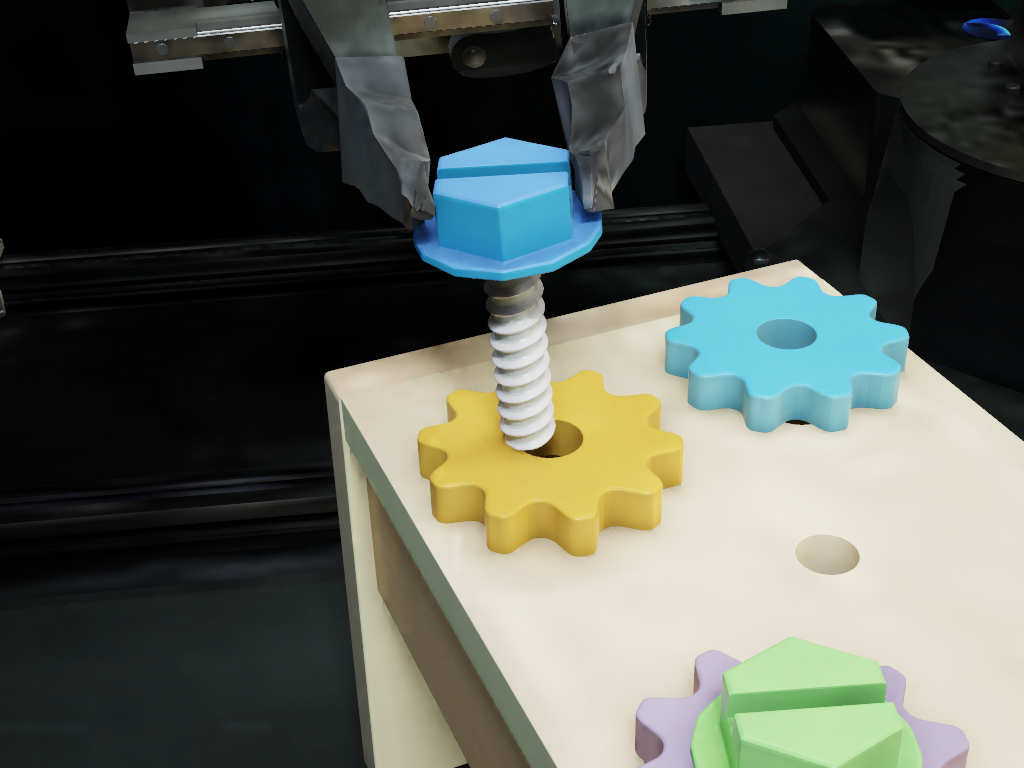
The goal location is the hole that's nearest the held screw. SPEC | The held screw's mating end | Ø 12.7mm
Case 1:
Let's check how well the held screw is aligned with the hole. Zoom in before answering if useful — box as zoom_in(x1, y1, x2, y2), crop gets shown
zoom_in(370, 170, 680, 480)
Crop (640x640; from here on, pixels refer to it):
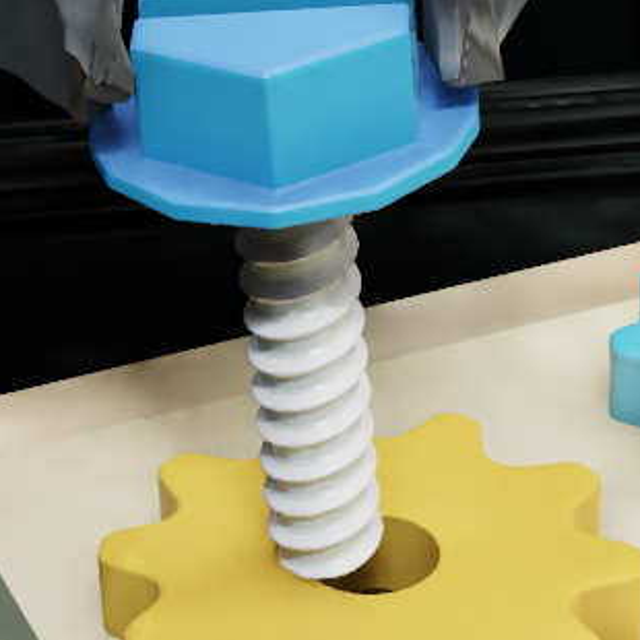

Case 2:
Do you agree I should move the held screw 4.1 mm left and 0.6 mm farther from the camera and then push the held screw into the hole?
Not yet. That move goes the wrong way. Tilt the held screw's tail end 3.2° right, pivoting on its lower end. Shift the held screw 4.1 mm right and 0.6 mm farther from the camera. Then slide it straight in.
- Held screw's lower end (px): (328, 550)
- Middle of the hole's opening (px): (370, 553)
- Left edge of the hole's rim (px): (301, 554)
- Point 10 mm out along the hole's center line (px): (369, 467)
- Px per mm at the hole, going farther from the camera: 5.9

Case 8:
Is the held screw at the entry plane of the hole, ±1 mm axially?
Yes
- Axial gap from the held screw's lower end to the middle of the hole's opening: 0.9 mm
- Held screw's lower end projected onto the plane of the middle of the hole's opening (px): (329, 557)
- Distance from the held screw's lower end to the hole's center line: 4.1 mm
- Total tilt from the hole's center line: 3.6°
